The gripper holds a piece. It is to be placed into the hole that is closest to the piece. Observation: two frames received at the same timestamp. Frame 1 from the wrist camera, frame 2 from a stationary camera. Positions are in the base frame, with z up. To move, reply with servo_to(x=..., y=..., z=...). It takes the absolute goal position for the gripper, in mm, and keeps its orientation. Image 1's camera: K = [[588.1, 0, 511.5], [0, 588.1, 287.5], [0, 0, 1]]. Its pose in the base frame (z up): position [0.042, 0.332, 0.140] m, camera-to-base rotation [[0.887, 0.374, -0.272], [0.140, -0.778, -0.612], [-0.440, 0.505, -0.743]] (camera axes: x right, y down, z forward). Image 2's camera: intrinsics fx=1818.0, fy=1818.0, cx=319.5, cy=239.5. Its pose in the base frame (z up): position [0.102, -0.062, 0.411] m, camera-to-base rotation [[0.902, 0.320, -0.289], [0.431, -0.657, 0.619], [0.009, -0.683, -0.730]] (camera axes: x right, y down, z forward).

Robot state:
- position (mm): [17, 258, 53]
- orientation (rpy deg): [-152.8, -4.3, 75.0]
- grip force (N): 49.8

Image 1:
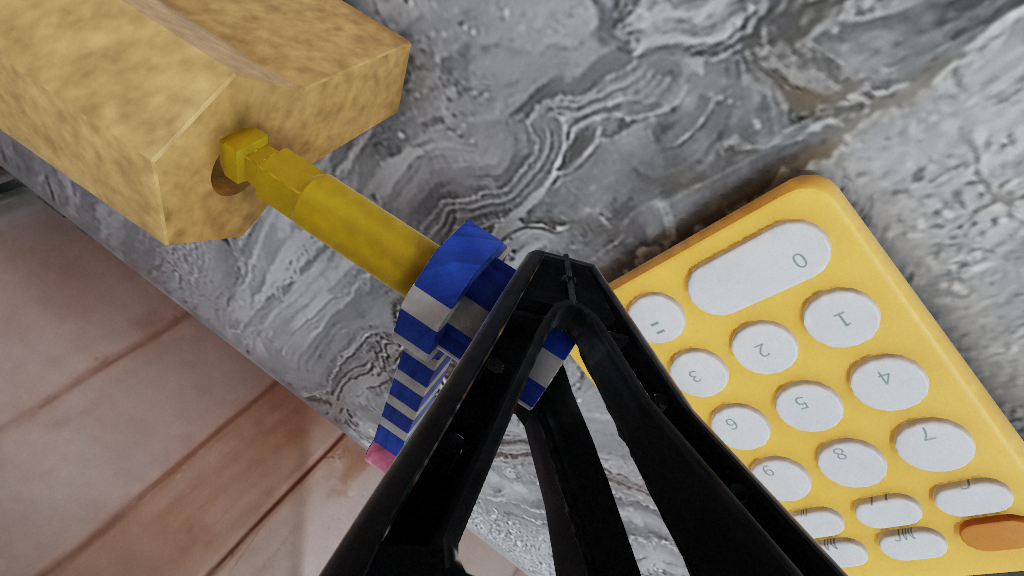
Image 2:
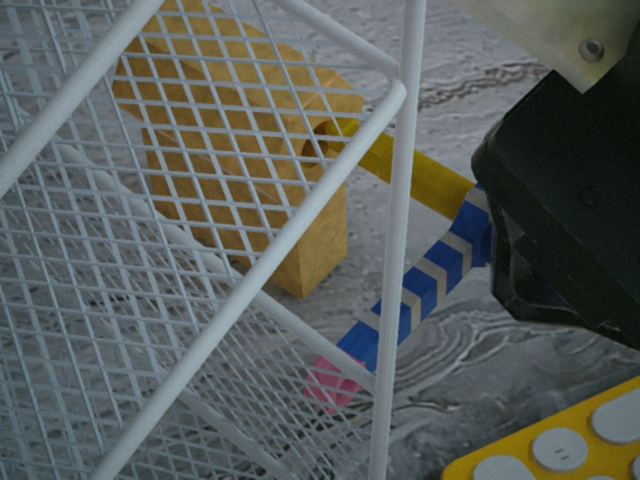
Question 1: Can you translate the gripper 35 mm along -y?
servo_to(x=17, y=223, z=53)

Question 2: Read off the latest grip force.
49.8 N
